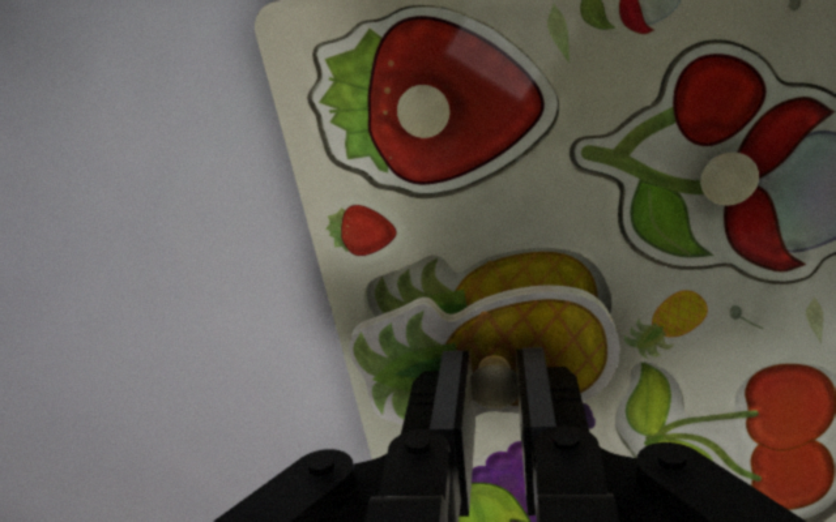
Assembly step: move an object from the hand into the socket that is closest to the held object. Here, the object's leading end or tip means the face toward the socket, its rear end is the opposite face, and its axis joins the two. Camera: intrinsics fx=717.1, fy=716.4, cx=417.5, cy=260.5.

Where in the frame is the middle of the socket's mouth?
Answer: (487, 317)

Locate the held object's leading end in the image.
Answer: (484, 352)

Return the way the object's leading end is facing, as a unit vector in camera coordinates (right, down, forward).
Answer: [0.09, -0.46, 0.88]

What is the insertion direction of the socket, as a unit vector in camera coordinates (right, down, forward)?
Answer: [0.16, -0.38, 0.91]

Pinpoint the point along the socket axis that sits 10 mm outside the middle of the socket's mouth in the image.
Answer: (484, 333)

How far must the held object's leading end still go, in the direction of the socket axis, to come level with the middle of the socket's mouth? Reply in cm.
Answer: 2.0 cm

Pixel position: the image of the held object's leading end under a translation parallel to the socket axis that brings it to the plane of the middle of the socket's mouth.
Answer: (490, 317)

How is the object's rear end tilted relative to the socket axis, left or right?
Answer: right

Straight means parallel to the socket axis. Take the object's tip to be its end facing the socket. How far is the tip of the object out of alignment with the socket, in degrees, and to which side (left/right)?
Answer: 5.0 degrees, left

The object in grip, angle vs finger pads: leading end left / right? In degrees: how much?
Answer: left, 0.1 degrees

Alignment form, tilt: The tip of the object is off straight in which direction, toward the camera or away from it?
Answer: The tip is off straight by 4.8° toward the camera.

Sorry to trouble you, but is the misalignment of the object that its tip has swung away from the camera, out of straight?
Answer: No
